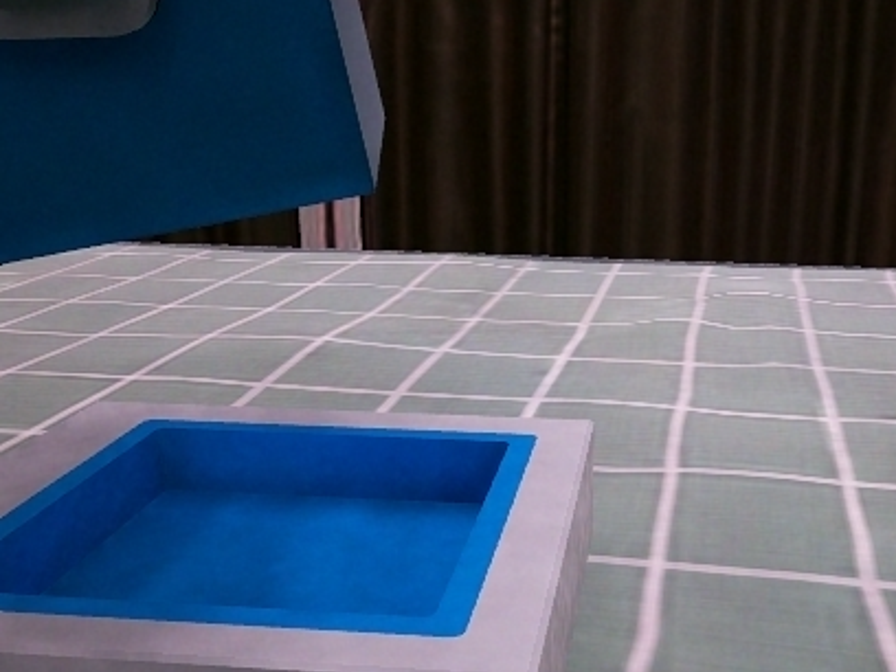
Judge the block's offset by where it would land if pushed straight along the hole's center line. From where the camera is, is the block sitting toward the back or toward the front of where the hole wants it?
back

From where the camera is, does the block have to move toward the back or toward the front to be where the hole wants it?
front

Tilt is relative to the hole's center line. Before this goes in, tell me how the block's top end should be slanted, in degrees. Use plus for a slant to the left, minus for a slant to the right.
-11.6°

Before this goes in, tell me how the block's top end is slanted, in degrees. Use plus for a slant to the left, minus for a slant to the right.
+11.6°

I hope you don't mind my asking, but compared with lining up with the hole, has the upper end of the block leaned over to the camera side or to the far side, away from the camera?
Camera side

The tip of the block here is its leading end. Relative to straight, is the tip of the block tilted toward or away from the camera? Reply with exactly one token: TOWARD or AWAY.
AWAY

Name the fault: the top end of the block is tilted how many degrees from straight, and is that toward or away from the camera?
4.4 degrees toward the camera

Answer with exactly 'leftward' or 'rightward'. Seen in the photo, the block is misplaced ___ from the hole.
leftward

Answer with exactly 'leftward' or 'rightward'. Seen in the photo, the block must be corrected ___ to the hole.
rightward

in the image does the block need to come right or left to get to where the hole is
right
